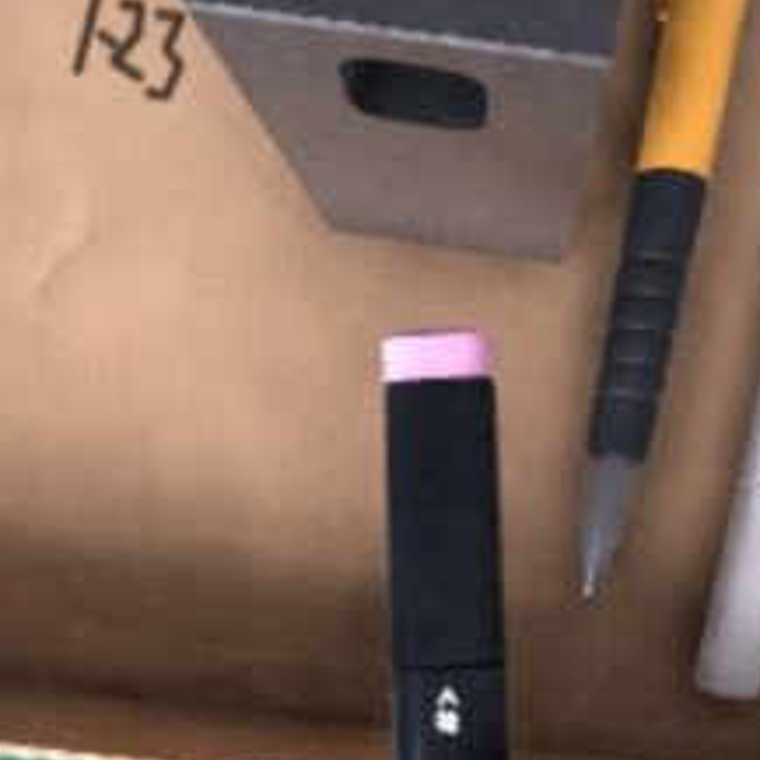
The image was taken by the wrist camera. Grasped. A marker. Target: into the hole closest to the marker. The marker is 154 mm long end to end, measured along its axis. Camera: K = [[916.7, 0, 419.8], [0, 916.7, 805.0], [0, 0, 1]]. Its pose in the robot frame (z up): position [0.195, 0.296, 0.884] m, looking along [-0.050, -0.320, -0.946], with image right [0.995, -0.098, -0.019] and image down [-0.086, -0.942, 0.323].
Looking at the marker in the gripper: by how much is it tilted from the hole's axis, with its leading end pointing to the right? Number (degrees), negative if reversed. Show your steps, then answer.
Leading end at (438, 334)
30 mm back along its center line: (447, 599)
If it were straight, that would be at (401, 597)
The difference has a component of 46.2 px to the right
At about 7.95 px/mm, that's 46.2 / 7.95 = 5.8 mm
Its tail end leans asin(5.8 / 30) = 11° that way, so its leading end points to the left
Final answer: -11

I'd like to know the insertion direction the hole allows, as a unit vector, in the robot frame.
[0.24, 0.97, 0.00]

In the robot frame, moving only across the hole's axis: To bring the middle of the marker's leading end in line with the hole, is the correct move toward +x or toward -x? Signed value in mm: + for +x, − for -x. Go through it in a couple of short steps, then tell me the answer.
Move to the right ≈ -6.0 mm, along [0.97, -0.24, -0.05]
Move away from the viewer ≈ 0.2 mm, along [-0.05, 0.01, -1.00]
x: -6.0 × 0.97 + 0.2 × -0.05 = -5.8 mm
Final answer: -5.8

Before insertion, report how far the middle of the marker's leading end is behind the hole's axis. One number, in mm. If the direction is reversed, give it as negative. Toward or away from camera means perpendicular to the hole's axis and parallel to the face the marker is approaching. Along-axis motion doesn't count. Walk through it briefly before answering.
Leading end at (438, 334), hole at (415, 96)
Gap along the axis ≈ 22.2 mm
Pushed straight in, it lands at (470, 106)
Its miss has a component of 0.7 px toward the viewer
Scale that way ≈ 3.72 px/mm
Offset = 0.7 / 3.72 = 0.2 mm
Final answer: -0.2

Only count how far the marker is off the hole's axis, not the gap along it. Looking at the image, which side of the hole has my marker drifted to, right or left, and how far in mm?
Right, 6.0 mm

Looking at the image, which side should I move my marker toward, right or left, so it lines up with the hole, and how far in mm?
Left, 6.0 mm

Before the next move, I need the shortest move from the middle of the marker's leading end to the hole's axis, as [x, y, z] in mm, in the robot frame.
[-5.8, 1.5, 0.1]

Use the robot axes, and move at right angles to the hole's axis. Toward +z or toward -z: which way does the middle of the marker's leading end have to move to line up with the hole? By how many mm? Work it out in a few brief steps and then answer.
Move to the right ≈ -6.0 mm, along [0.97, -0.24, -0.05]
Move away from the viewer ≈ 0.2 mm, along [-0.05, 0.01, -1.00]
z: -6.0 × -0.05 + 0.2 × -1.0 = 0.1 mm
Final answer: 0.1 mm +z

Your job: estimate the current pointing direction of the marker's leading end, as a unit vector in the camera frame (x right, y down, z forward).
[-0.05, -0.94, -0.34]
